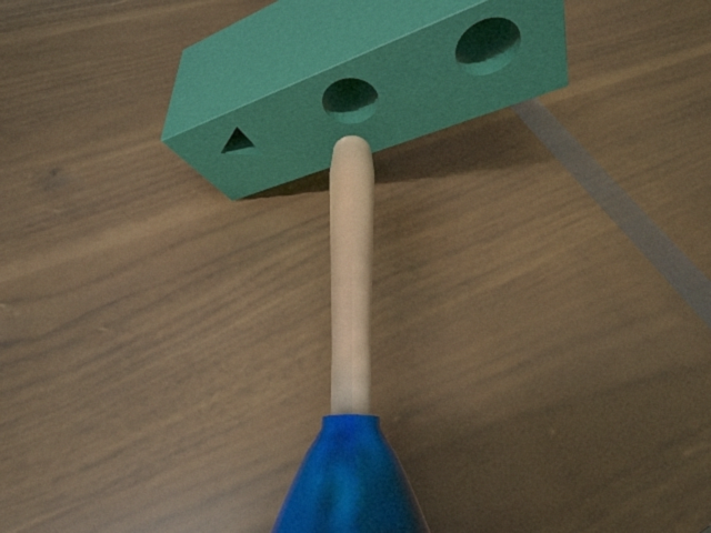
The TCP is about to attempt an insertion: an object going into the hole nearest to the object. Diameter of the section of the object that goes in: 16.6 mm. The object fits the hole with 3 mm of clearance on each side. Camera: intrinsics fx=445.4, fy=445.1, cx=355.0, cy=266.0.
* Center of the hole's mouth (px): (350, 102)
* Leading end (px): (352, 144)
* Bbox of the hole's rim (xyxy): [322, 78, 378, 123]
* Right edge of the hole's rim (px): (378, 101)
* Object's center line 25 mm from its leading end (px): (351, 199)
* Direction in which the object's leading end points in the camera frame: [0.00, -0.91, 0.40]
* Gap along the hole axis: 0.0187 m
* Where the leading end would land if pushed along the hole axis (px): (351, 109)
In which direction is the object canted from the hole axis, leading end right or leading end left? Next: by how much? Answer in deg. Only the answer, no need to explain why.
2° right
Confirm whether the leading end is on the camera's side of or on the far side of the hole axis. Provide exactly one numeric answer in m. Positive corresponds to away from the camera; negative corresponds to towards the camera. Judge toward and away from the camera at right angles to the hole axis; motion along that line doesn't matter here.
0.0039
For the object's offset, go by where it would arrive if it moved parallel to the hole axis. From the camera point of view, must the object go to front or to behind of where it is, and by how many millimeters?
To front, 3.9 mm
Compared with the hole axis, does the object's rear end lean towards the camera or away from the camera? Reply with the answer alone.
Away
